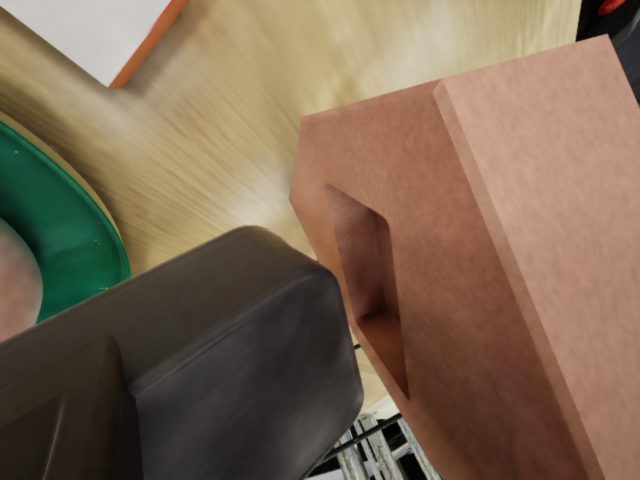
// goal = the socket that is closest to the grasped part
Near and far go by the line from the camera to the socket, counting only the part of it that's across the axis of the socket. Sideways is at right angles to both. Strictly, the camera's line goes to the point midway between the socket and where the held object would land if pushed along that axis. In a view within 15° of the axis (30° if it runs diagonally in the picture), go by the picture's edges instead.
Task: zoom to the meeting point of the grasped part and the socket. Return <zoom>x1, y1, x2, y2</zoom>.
<zoom>90, 110, 460, 480</zoom>
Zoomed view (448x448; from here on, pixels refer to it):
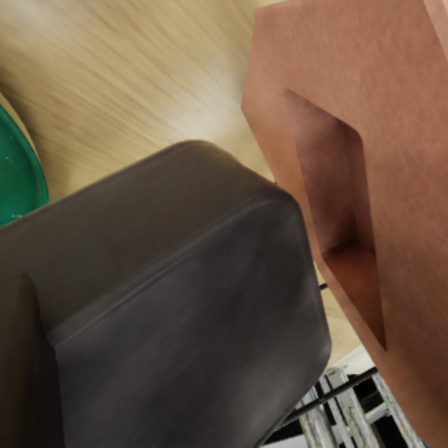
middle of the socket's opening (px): (333, 220)
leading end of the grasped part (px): (279, 246)
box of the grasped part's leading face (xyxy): [222, 147, 335, 338]
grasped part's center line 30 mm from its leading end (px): (144, 348)
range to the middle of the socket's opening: 6.8 cm
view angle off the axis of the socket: 74.3 degrees
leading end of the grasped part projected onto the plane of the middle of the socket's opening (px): (334, 221)
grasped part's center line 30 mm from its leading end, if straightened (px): (142, 306)
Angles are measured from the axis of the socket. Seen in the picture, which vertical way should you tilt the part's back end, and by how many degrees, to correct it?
Up, 12.6°
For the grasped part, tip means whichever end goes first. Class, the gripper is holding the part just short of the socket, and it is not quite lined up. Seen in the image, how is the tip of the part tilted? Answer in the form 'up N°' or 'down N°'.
up 12.6°
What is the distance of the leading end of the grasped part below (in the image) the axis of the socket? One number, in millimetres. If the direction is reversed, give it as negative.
0.5
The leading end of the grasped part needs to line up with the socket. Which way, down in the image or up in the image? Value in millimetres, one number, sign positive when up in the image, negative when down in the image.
0.5
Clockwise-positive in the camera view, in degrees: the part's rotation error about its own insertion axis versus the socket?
1.7°
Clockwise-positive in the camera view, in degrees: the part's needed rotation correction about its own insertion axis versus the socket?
-1.7°
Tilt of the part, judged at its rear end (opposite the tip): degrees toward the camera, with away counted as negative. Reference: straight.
14.6°
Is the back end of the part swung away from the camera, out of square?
No
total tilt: 19.2 degrees
